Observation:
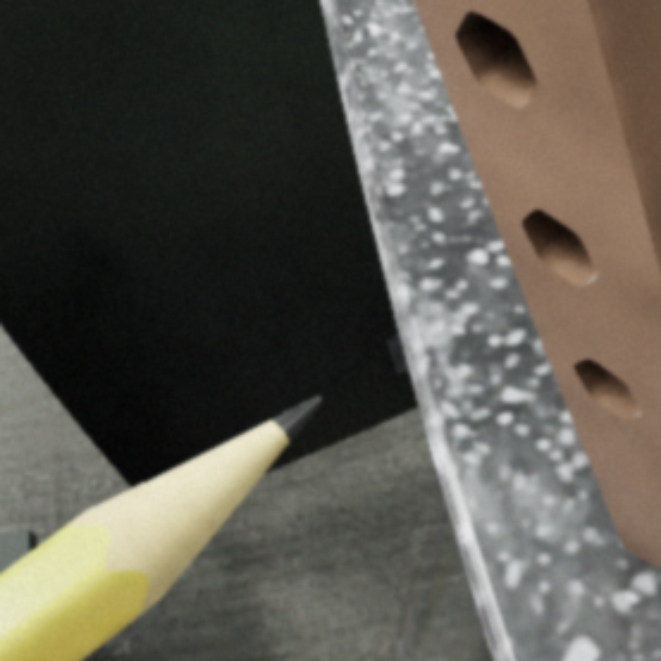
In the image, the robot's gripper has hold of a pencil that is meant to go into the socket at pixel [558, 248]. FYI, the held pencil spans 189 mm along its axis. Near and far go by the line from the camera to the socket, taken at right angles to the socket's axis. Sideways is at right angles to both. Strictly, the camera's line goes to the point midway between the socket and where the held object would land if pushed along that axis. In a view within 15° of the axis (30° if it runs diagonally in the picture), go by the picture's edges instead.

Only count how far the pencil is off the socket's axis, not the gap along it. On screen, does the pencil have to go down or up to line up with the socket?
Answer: Down
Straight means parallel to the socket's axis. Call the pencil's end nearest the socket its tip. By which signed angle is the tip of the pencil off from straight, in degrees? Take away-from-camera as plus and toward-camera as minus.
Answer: +5°
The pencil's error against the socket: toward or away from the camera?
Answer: Toward
